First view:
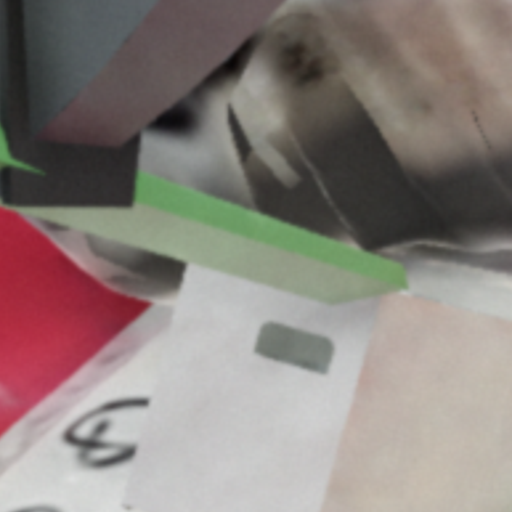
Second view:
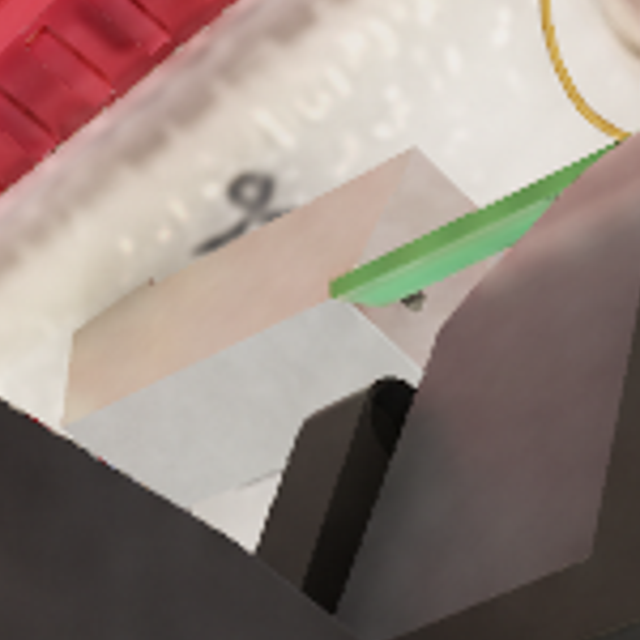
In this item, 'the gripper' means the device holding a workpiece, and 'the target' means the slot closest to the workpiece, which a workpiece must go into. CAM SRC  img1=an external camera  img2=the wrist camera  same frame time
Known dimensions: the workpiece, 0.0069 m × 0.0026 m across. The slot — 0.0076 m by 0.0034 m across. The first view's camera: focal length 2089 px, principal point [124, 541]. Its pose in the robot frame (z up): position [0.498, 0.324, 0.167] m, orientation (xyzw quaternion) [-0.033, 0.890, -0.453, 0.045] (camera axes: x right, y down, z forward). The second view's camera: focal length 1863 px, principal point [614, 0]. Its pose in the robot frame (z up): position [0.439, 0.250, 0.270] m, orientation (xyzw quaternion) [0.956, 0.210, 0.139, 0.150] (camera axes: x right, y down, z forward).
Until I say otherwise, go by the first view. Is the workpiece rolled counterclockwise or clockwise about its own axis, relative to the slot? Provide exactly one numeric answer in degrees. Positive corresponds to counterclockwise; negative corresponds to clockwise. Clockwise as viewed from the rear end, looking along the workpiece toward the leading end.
28
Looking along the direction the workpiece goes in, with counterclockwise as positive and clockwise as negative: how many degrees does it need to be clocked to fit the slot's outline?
-28°
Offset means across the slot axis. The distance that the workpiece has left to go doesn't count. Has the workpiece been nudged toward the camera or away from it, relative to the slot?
Toward it
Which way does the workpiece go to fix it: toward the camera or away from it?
Away from the camera, 6.6 mm.
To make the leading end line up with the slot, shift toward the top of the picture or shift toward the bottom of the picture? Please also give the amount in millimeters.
down, 7.2 mm
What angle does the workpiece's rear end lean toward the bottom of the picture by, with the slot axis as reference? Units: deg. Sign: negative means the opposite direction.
-1
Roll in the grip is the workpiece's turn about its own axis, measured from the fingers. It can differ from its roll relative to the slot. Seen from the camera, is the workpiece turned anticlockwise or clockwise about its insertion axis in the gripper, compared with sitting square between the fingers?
Anticlockwise
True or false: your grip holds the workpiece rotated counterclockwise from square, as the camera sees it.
True
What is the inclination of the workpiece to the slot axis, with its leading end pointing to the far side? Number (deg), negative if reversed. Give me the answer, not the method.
1
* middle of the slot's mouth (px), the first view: [294, 347]
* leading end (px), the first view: [374, 283]
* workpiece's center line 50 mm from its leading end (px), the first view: [170, 217]
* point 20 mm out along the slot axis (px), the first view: [216, 335]
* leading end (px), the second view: [349, 297]
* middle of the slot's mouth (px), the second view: [401, 286]
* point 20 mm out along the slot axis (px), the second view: [513, 234]
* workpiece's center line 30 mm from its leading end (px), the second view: [521, 214]
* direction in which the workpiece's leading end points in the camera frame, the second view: [-0.71, 0.39, 0.58]
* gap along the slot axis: 1.1 mm
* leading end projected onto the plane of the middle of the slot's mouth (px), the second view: [344, 299]
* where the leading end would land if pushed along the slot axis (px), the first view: [377, 284]
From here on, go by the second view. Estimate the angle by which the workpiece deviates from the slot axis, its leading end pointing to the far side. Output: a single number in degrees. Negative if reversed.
1
